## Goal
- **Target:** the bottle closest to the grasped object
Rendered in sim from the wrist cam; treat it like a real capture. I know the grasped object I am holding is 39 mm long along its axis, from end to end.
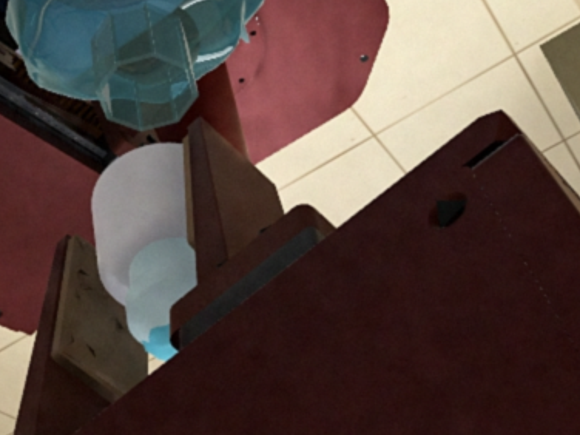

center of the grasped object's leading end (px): (162, 200)
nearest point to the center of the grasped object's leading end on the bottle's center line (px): (164, 201)
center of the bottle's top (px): (147, 93)
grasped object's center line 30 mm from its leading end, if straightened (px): (179, 311)
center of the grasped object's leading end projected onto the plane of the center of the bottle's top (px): (145, 92)
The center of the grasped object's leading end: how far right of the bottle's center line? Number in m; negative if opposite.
-0.0004
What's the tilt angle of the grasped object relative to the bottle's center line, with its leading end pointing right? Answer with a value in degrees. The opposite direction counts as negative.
-1.4
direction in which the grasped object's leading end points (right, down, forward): [-0.17, -0.62, 0.77]
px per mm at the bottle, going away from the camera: 3.1
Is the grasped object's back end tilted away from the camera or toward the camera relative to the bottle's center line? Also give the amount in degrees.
toward, 9.0 degrees
